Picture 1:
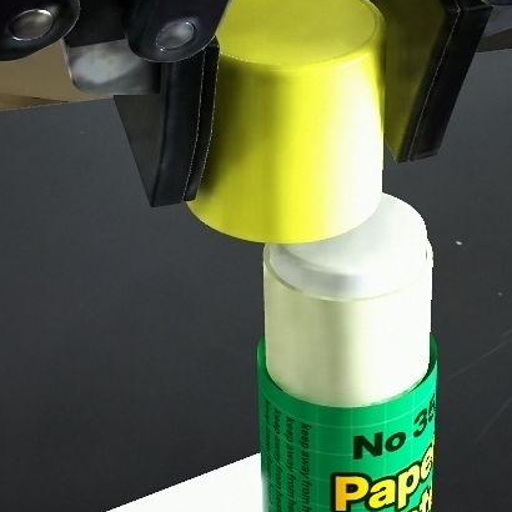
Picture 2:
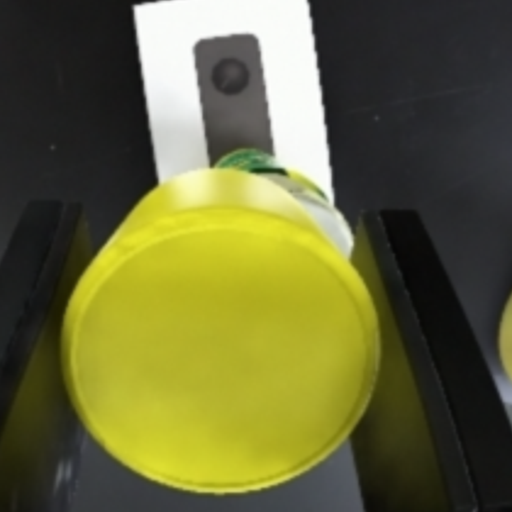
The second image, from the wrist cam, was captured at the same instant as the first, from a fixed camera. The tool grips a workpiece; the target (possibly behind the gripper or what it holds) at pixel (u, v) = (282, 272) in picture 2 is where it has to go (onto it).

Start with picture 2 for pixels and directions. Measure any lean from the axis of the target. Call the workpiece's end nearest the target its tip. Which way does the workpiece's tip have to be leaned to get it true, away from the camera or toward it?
Away

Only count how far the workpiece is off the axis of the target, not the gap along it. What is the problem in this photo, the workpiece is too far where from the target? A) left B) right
A

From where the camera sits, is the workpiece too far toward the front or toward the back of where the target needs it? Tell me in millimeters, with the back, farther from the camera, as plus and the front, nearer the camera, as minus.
-4 mm

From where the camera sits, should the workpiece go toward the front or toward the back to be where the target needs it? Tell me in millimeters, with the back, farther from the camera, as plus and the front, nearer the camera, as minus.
+4 mm
